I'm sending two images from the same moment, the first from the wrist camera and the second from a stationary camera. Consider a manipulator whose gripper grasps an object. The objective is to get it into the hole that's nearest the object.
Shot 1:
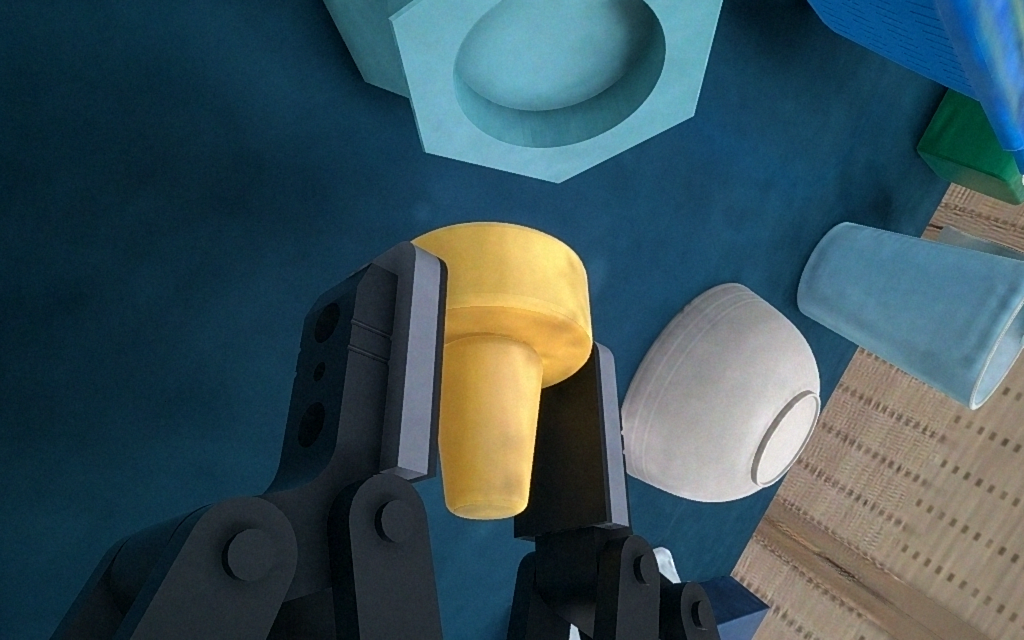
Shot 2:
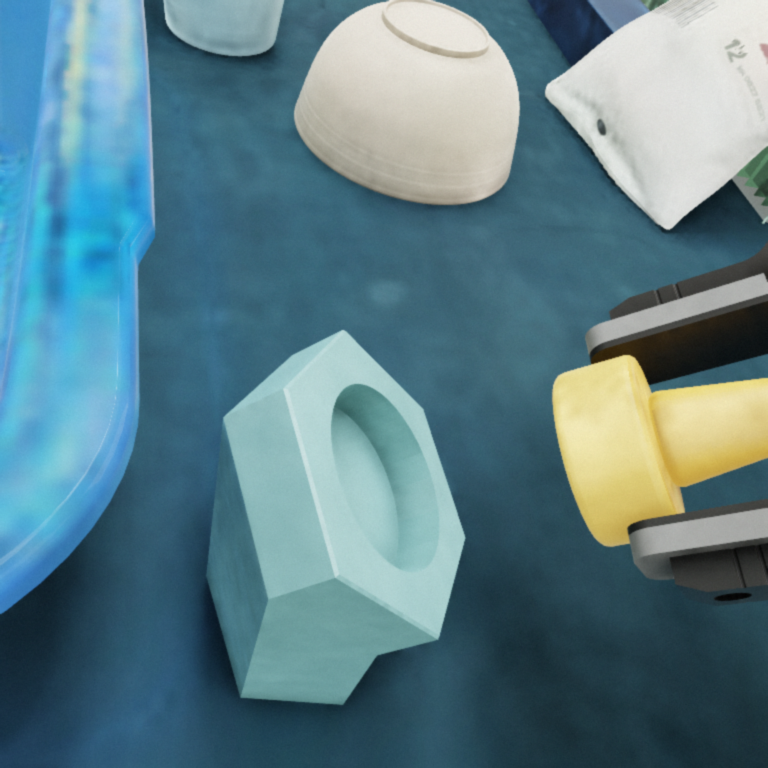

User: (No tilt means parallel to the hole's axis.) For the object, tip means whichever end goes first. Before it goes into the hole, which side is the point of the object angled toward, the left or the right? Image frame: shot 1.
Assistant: It's angled toward the right.

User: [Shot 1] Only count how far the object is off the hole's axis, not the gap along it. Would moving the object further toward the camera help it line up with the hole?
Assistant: Yes

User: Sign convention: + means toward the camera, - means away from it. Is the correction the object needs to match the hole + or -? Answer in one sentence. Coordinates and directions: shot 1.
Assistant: The correction is +.

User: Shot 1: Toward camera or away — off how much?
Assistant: 15.4 mm away from the camera.

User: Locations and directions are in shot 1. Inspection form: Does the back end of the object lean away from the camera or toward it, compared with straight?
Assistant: The back end leans 3° toward the camera.

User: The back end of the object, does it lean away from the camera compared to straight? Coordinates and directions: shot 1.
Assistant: No

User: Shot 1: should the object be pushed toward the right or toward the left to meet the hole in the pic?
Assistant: toward the right
